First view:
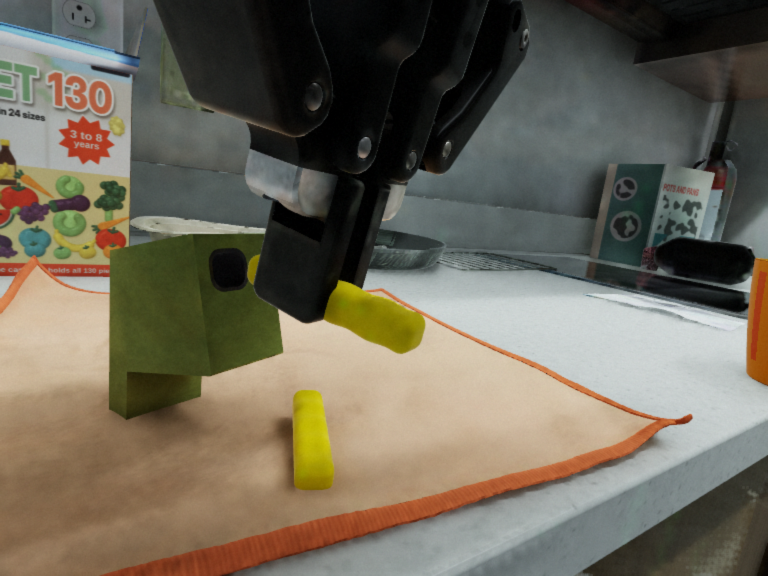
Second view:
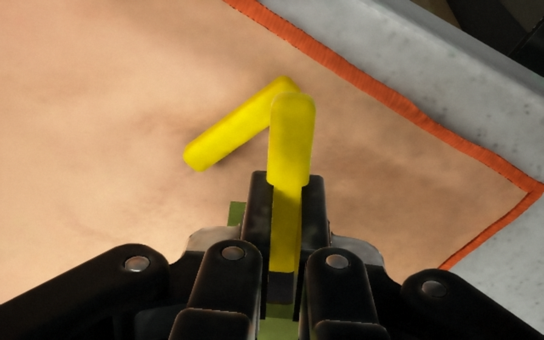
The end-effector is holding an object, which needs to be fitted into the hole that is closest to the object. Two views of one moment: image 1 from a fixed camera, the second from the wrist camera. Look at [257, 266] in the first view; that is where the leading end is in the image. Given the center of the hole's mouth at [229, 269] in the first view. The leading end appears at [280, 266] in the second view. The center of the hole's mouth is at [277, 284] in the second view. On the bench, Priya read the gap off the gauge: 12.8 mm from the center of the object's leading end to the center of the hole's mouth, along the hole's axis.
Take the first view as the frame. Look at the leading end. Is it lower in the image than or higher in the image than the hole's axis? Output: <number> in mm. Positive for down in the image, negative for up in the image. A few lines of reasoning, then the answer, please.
Leading end at [257, 266], hole at [229, 269]
Gap along the axis ≈ 12.8 mm
Pushed straight in, it lands at [229, 270]
Its miss has a component of 0.3 px down in the image
Scale that way ≈ 3.25 px/mm
Offset = 0.3 / 3.25 = 0.1 mm
=> 0.1
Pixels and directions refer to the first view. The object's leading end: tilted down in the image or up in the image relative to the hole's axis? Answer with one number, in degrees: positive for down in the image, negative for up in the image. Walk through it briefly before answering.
Leading end at [257, 266]
50 mm back along its center line: [400, 328]
If it were straight, that would be at [406, 247]
The difference has a component of 80.8 px down in the image
At about 4.17 px/mm, that's 80.8 / 4.17 = 19.4 mm
Its rear end leans asin(19.4 / 50) = 23° that way, so its leading end points up in the image
=> -23
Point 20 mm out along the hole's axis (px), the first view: [275, 263]
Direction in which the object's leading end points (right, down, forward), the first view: [-0.82, -0.33, 0.47]
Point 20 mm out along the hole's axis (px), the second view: [280, 255]
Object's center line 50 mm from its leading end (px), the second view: [293, 114]
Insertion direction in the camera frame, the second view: [-0.03, 0.59, 0.80]
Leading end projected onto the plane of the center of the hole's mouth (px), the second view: [278, 284]
